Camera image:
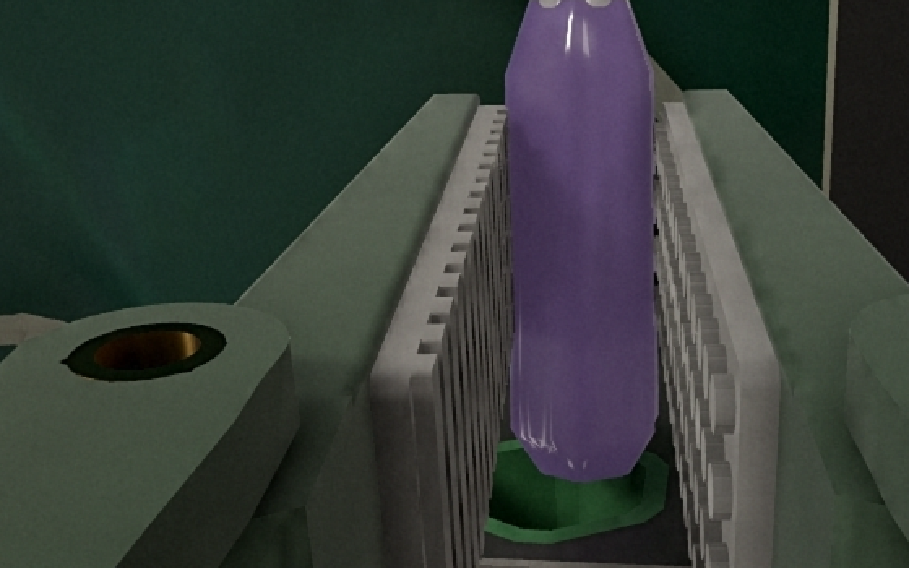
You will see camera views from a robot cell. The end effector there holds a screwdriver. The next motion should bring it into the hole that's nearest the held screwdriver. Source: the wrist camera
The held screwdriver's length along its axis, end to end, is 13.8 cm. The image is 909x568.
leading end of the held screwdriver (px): (586, 465)
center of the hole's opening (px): (552, 482)
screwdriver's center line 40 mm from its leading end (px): (580, 84)
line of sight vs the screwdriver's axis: 71°
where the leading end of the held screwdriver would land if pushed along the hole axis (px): (587, 485)
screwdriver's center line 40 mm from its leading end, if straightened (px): (578, 88)

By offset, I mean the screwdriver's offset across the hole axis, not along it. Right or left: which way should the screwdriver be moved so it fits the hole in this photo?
left

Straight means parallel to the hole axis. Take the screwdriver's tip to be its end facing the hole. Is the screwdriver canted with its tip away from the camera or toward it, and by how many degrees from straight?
Tip toward the camera, 7°

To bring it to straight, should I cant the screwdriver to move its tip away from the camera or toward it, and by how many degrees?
Tip away from the camera, 7°

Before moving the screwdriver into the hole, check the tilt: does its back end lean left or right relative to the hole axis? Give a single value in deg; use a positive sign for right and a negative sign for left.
1
